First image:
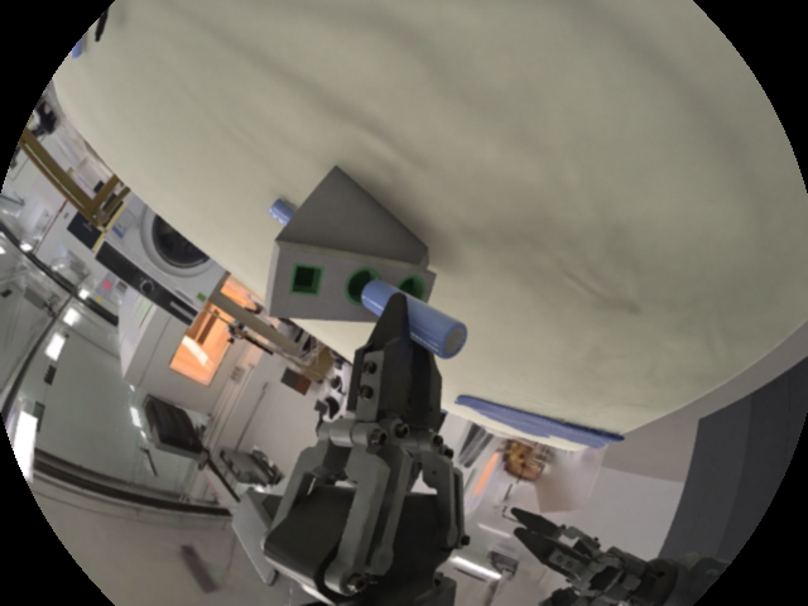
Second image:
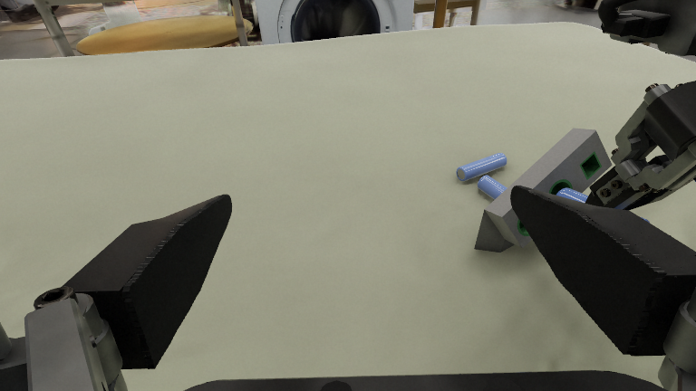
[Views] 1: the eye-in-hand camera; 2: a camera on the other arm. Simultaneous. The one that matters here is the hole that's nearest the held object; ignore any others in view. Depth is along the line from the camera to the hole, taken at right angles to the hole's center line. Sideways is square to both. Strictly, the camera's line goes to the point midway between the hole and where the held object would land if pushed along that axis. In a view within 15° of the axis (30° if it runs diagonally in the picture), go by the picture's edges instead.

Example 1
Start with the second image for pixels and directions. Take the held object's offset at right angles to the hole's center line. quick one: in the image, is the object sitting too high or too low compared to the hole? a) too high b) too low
b

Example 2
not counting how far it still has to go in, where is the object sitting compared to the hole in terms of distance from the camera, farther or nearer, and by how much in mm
nearer, 3.6 mm

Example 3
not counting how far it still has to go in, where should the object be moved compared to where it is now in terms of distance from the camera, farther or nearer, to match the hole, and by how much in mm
farther, 3.6 mm

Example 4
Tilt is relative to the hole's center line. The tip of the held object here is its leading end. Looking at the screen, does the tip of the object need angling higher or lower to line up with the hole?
Lower

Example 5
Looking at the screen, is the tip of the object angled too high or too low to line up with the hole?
Too high

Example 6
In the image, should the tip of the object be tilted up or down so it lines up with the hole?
down
